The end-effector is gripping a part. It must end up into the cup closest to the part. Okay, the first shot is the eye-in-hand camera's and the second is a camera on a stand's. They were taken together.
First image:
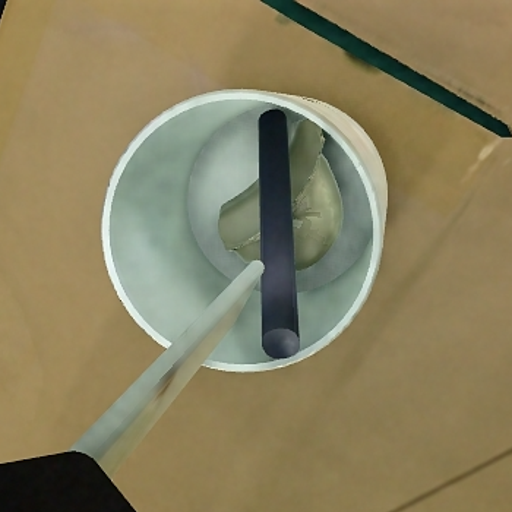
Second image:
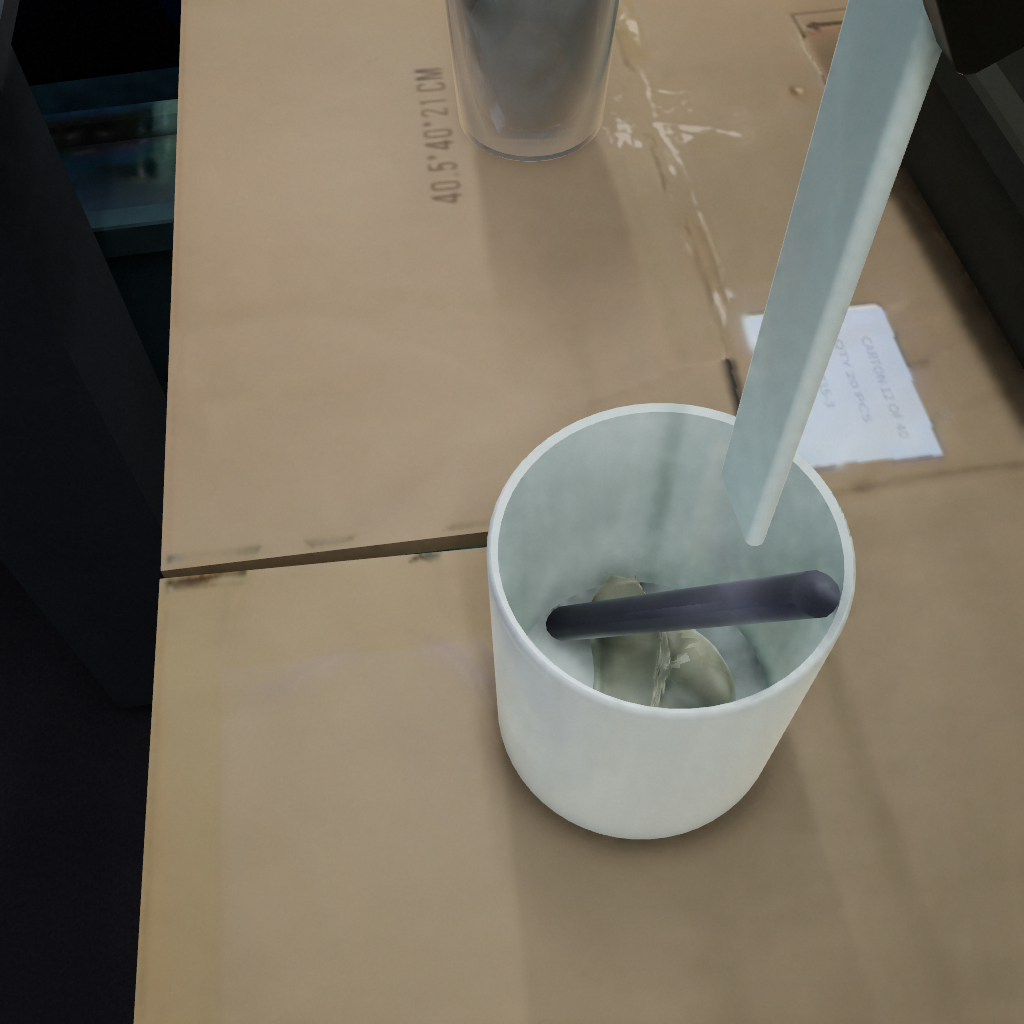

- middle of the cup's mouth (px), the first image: (232, 239)
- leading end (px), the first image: (242, 294)
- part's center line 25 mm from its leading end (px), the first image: (217, 322)
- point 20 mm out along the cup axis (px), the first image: (215, 253)
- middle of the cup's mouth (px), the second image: (669, 544)
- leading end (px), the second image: (741, 506)
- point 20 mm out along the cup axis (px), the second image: (680, 494)
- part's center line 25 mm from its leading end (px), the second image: (763, 433)
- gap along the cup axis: 21.2 mm
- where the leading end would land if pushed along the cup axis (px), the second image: (725, 559)
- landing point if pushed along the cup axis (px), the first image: (257, 276)
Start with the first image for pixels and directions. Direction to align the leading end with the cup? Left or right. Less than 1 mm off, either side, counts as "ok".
left
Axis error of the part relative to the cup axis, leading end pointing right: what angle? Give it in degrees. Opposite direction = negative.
1
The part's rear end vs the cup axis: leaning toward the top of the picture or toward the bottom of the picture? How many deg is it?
0 degrees
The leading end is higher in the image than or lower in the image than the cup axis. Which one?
lower
